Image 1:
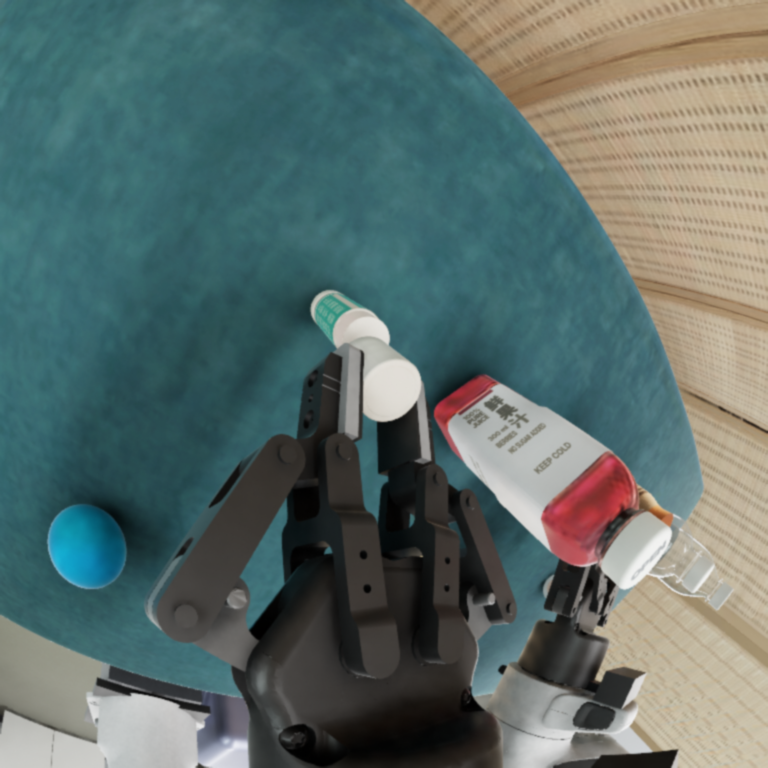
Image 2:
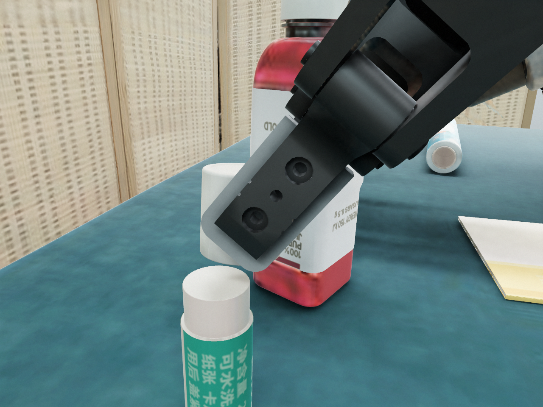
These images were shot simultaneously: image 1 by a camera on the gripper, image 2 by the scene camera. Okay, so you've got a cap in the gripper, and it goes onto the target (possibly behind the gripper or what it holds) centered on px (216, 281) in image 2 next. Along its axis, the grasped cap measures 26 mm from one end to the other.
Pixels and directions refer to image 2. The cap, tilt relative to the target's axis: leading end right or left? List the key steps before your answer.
Leading end at (240, 250)
10 mm back along its center line: (242, 220)
If it were straight, that would be at (240, 221)
The difference has a component of 1.9 px right
At about 3.27 px/mm, that's 1.9 / 3.27 = 0.6 mm
Its rear end leans asin(0.6 / 10) = 3° that way, so its leading end points left
Answer: left
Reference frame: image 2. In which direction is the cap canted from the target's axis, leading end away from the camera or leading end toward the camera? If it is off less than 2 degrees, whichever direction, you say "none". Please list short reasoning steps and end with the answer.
If it were straight, the cap would be seen about 63° from end-on
It's seen about 70° from end-on
Its rear end leans 70 - 63 = 7° away from the camera, so its leading end points toward the camera
Answer: toward
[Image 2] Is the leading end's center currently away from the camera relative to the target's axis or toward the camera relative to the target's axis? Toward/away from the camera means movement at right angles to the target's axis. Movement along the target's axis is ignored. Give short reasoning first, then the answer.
Image 2: leading end at (240, 250), target at (216, 281)
Image 1: leading end at (364, 364), target at (366, 340)
Let g be the gap along the axis, d the offset away from image 2's camera, and s the offset to the right in image 2
s ≈ 7.8 mm
In image 2 it looks 9.1 mm out along the axis: 0.86 g + 0.52 d - 0.02 s = 9.1
In image 1 it looks 5.8 mm out along the axis: 0.38 g + 0.83 d + 0.42 s = 5.8
Solving: g = 12.3 mm, d = -2.6 mm
Answer: toward
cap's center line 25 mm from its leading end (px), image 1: (390, 391)
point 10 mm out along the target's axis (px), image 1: (373, 346)
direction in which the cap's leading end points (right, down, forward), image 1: [-0.42, -0.42, 0.81]
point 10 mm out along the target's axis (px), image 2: (215, 254)
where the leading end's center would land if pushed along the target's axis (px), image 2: (240, 284)
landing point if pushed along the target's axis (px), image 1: (356, 356)
